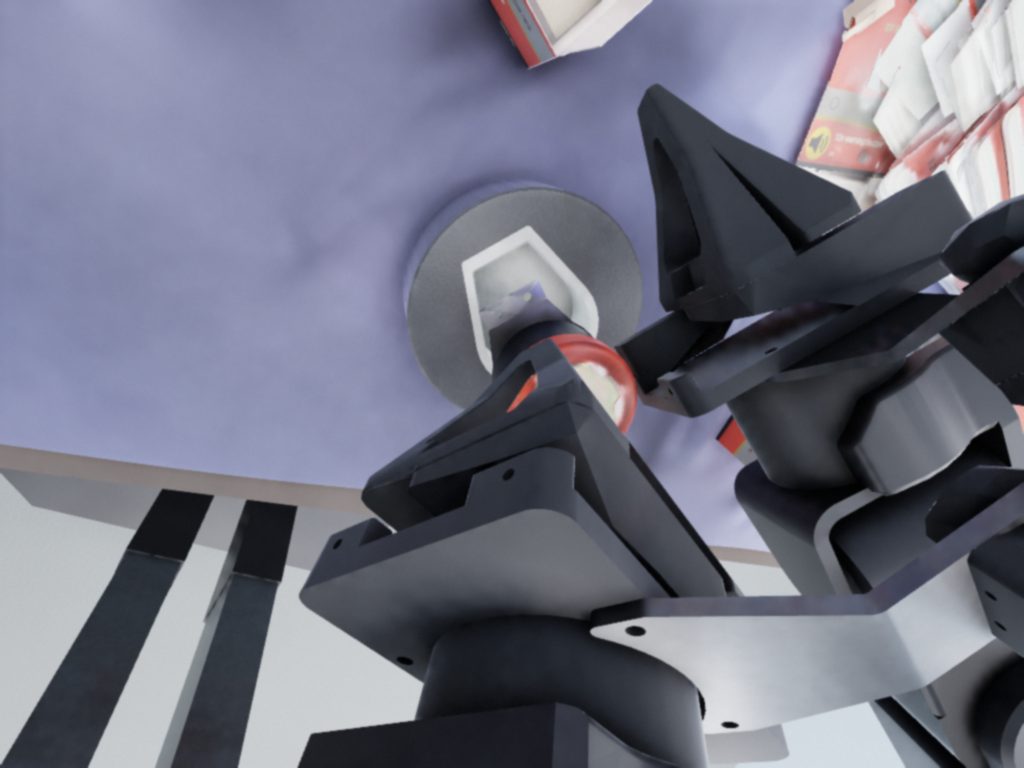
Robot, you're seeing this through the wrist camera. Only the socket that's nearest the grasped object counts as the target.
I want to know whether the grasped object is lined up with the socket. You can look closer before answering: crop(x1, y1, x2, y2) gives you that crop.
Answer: crop(340, 160, 680, 500)
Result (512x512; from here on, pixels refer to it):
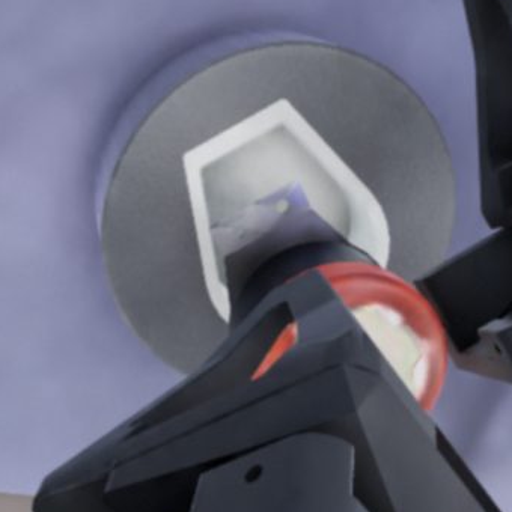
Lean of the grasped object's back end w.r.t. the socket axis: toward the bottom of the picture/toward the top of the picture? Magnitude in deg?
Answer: Up, 5.4°
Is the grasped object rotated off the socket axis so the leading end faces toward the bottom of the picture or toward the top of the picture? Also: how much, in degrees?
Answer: Down, 5.4°
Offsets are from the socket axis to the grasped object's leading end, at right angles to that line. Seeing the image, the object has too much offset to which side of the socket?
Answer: The left
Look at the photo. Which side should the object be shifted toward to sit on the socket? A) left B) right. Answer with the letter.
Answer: B
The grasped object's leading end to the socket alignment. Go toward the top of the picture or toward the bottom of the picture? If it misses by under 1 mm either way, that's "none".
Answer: Up
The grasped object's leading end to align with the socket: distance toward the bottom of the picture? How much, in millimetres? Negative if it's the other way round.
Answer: -8.2
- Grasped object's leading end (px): (302, 300)
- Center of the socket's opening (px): (288, 238)
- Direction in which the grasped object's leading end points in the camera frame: [-0.18, -0.38, 0.91]
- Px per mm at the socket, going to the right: 2.9
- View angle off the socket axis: 25.9°
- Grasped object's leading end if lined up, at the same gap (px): (317, 273)
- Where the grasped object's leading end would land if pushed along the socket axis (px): (275, 262)
